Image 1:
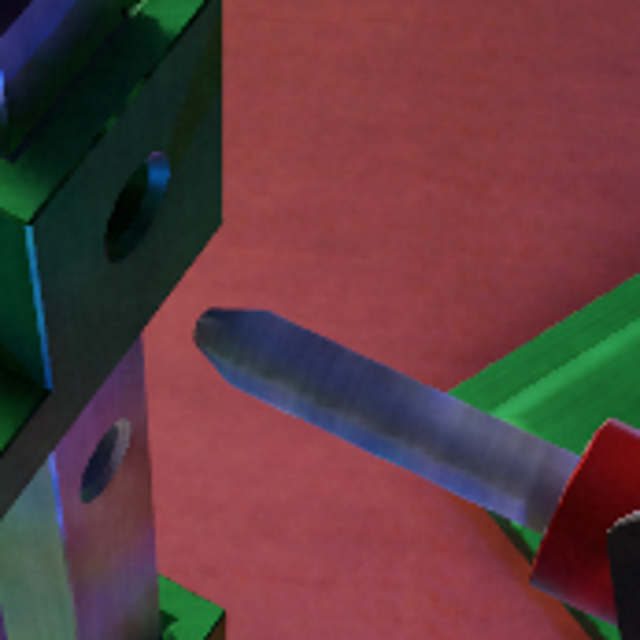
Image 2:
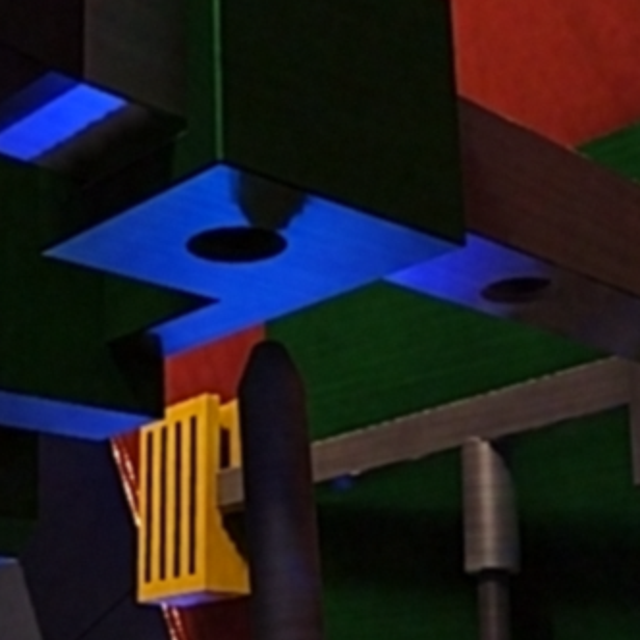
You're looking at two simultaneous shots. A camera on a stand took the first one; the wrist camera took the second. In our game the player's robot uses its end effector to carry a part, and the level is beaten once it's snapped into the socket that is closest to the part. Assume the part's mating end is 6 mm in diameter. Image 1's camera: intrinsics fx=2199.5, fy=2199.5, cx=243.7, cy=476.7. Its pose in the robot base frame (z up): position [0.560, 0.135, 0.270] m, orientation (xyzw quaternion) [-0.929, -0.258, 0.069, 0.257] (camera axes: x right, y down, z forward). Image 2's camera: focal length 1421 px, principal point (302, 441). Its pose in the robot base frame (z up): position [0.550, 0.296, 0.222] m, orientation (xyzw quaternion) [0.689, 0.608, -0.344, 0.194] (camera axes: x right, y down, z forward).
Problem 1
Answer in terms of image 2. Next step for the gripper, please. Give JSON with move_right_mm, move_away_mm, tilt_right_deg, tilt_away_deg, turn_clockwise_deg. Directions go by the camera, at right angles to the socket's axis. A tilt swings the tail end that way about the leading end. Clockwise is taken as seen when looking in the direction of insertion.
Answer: {"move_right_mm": -2.4, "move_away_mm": -6.0, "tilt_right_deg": -2, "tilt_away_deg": 1, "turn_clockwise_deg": 0}
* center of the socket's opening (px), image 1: (133, 206)
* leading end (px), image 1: (199, 324)
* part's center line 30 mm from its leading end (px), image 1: (581, 505)
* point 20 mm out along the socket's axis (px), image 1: (381, 330)
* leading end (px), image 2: (268, 343)
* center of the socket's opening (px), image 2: (236, 243)
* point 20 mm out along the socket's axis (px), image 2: (243, 475)
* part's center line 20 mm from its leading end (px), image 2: (284, 570)
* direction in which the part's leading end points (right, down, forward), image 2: [-0.07, -0.97, 0.24]
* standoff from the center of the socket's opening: 7.1 mm
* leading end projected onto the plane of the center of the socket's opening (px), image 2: (265, 266)
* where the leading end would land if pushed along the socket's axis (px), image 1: (115, 281)

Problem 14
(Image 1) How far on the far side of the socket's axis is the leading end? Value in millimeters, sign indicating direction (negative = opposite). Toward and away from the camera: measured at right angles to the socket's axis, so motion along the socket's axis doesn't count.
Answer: 3.7

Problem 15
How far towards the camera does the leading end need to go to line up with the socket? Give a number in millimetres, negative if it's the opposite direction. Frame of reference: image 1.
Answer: 3.7
